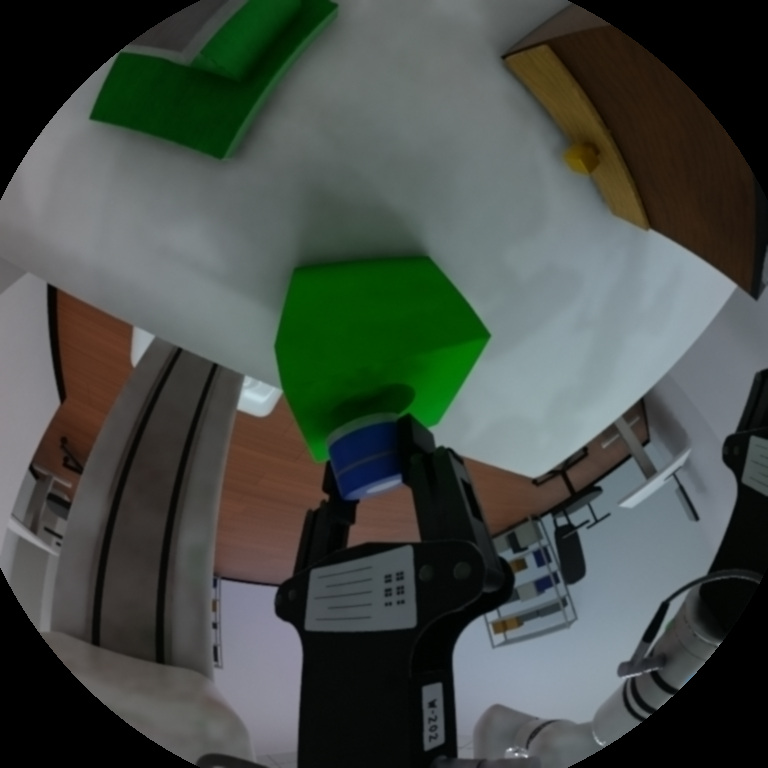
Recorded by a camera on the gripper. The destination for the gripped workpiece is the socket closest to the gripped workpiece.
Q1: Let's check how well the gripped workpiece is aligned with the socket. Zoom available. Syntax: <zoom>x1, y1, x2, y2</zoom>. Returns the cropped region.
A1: <zoom>270, 320, 440, 490</zoom>
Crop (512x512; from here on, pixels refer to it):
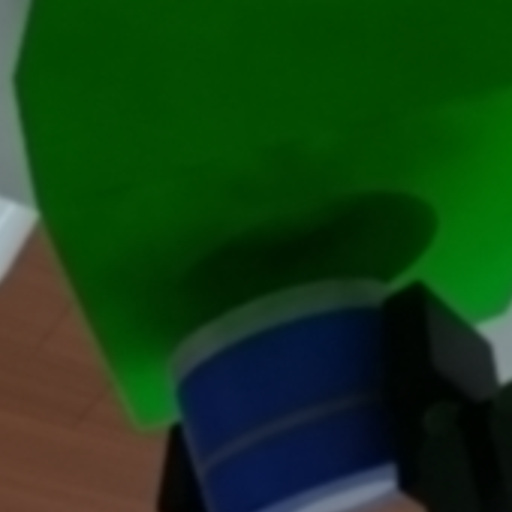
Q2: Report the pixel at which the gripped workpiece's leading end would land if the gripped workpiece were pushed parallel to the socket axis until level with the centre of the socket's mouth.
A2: (269, 295)
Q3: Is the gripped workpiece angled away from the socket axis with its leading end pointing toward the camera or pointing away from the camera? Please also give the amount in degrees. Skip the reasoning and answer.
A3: 1° away
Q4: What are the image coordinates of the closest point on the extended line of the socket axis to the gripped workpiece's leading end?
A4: (324, 314)
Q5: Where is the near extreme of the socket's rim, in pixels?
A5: (289, 209)
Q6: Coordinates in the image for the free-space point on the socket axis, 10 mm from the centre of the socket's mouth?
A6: (329, 328)
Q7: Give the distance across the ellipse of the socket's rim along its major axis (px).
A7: 283
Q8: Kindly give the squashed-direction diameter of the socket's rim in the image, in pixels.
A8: 112
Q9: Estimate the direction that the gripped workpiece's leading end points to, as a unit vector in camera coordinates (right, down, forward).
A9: [-0.33, -0.82, 0.46]
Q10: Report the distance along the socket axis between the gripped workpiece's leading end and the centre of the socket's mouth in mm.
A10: 8 mm
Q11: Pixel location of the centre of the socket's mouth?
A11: (307, 271)
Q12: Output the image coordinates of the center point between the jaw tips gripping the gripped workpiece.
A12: (322, 395)
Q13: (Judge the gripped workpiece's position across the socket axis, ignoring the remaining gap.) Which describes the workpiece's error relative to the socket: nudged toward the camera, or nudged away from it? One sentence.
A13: It's nudged away from the camera.
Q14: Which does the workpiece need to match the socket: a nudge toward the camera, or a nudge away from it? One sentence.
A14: It needs a nudge toward the camera.
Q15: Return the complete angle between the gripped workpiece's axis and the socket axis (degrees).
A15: 1
